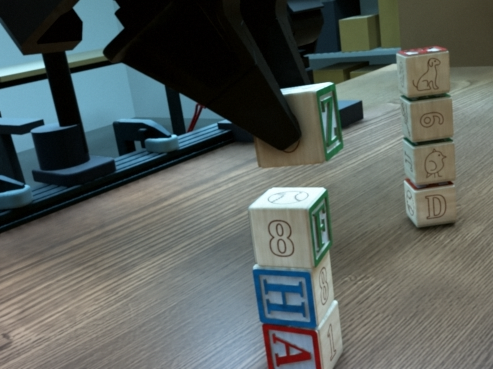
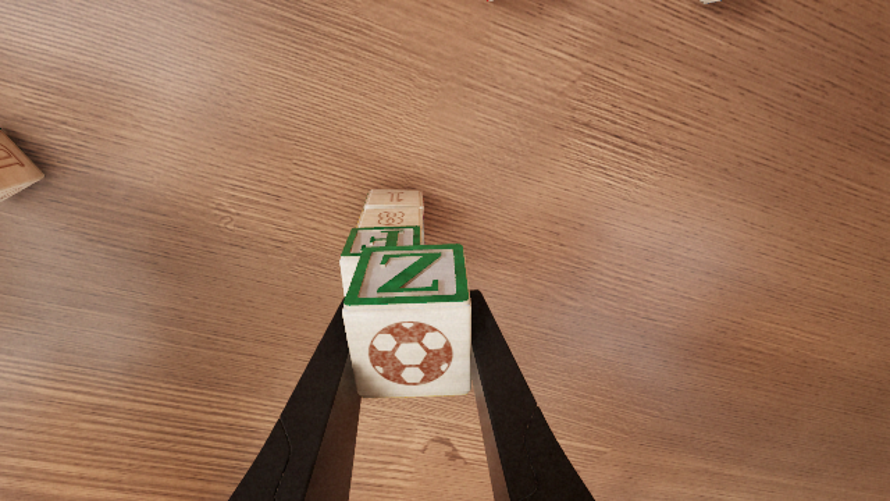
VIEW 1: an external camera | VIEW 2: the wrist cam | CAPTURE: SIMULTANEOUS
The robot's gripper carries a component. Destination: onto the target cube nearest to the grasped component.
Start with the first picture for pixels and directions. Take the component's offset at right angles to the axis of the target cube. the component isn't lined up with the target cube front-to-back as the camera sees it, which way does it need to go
back, away from the camera

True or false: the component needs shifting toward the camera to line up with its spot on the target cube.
False

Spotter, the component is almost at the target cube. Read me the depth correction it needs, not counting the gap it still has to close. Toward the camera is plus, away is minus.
-16.6 mm

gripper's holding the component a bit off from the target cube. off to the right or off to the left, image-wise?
to the right

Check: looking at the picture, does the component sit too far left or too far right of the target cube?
Too far right

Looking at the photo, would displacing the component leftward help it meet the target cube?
Yes

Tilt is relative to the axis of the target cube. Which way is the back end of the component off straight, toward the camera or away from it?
Away from the camera, by 5°.

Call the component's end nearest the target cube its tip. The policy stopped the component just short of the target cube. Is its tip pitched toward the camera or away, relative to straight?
Its tip is pitched toward the camera.

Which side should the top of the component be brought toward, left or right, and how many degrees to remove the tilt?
Right, 2°

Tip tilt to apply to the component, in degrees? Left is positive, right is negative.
+2°
